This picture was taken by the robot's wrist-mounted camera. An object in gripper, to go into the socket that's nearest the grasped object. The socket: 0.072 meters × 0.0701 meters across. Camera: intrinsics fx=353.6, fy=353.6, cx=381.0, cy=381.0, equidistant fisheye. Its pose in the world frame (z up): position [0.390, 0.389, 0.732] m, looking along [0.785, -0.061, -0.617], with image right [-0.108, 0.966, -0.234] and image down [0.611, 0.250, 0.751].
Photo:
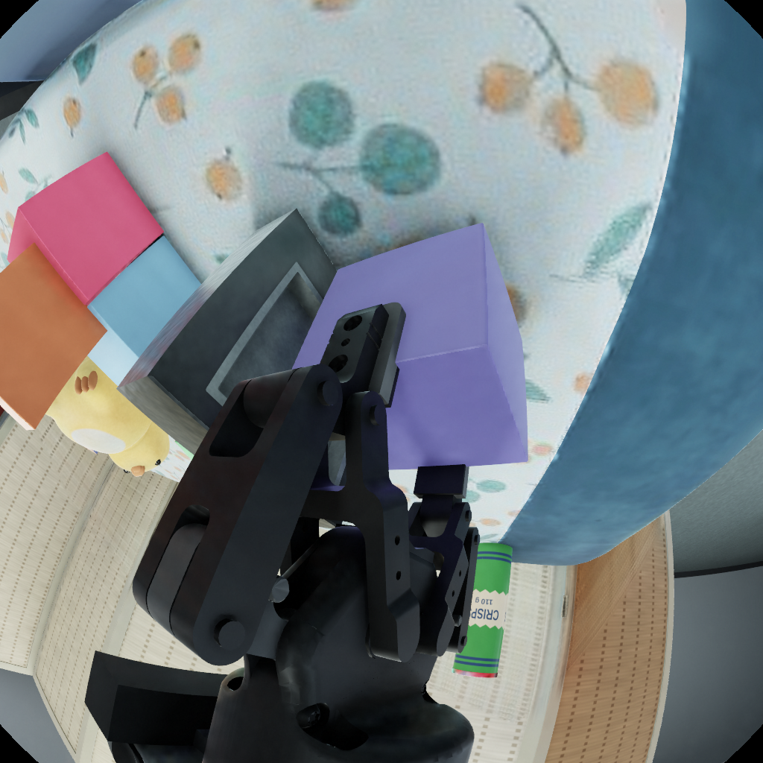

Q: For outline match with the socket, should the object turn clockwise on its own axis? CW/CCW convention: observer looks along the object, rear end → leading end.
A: Yes
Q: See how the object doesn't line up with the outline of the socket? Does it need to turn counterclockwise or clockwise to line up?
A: clockwise
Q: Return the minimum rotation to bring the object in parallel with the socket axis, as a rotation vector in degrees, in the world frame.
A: [1, 0, 0]
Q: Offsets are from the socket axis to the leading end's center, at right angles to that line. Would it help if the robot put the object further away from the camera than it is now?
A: No
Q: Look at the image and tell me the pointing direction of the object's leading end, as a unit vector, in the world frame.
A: [0.56, -0.83, 0.01]
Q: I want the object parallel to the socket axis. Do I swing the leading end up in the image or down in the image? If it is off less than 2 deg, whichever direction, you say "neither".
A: neither
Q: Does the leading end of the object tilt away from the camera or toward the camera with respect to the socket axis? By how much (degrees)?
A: 0 deg
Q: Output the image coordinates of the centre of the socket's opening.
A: (312, 380)
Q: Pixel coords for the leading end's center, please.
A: (357, 370)
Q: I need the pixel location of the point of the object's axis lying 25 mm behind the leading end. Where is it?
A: (405, 361)
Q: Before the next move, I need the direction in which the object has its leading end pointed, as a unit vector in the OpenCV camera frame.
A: [-0.86, 0.14, 0.48]
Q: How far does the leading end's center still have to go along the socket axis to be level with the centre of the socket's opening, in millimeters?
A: 11.1 mm
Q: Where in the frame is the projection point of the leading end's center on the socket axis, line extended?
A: (332, 377)
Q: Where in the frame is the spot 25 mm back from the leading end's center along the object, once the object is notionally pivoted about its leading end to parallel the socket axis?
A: (405, 362)
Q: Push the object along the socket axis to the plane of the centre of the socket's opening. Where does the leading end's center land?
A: (338, 373)
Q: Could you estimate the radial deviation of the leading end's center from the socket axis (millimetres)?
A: 20.5 mm
